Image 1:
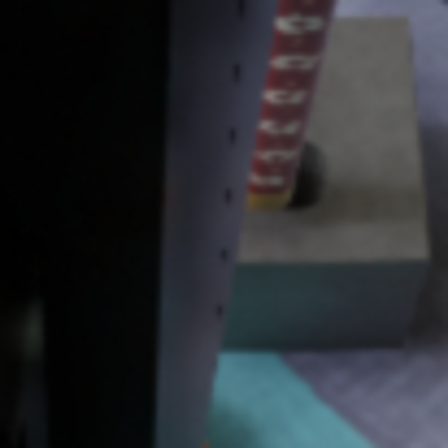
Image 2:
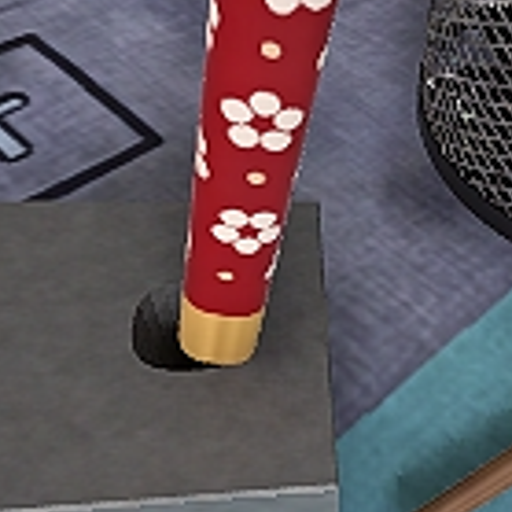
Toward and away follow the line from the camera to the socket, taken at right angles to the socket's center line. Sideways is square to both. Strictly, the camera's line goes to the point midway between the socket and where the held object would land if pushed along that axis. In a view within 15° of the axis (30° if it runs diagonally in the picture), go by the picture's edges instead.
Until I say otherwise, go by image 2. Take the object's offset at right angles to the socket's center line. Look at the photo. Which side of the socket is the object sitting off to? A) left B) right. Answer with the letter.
B

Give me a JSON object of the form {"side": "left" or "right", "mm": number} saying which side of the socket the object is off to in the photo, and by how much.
{"side": "right", "mm": 2}

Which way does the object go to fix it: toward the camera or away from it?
Away from the camera, 3 mm.

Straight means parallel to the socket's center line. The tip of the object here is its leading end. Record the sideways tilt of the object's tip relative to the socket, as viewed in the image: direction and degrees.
Left, 11.7°

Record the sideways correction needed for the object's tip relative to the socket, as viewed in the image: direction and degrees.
Right, 11.7°
